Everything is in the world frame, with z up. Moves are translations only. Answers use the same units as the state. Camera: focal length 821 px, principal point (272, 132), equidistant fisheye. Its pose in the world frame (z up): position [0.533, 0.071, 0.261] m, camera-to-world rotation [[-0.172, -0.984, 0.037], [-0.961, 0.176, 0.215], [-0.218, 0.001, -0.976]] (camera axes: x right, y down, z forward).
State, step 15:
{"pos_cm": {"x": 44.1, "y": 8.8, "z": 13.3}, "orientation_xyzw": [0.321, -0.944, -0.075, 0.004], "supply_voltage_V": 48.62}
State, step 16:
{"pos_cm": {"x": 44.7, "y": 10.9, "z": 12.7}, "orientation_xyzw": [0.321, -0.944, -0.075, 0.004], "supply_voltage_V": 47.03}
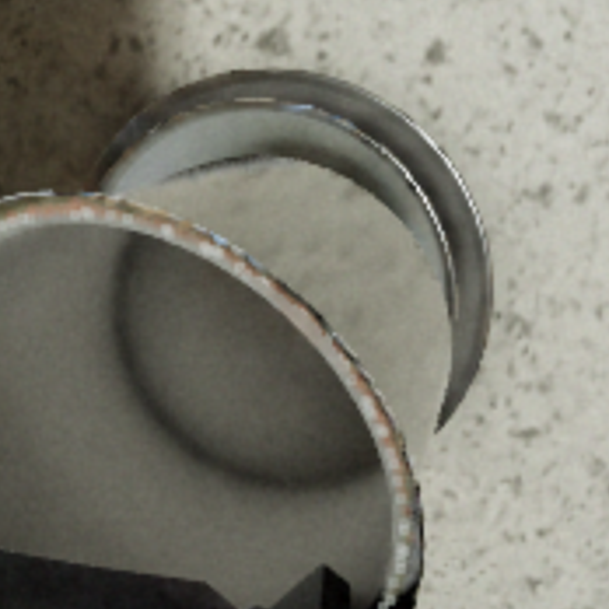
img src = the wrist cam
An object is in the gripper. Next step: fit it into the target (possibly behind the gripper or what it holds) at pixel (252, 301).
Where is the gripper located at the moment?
{"x": 44.7, "y": 10.9, "z": 12.7}
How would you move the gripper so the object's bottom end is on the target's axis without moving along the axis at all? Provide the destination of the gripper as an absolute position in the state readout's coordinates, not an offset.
{"x": 45.1, "y": 11.9, "z": 12.7}
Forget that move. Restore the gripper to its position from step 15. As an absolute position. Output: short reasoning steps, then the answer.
Now at {"x": 44.7, "y": 10.9, "z": 12.7}
Move by {"x": -0.6, "y": -2.1, "z": 0.6}
x: 44.7 - 0.6 = 44.1
y: 10.9 - 2.1 = 8.8
z: 12.7 + 0.6 = 13.3
Final answer: {"x": 44.1, "y": 8.8, "z": 13.3}
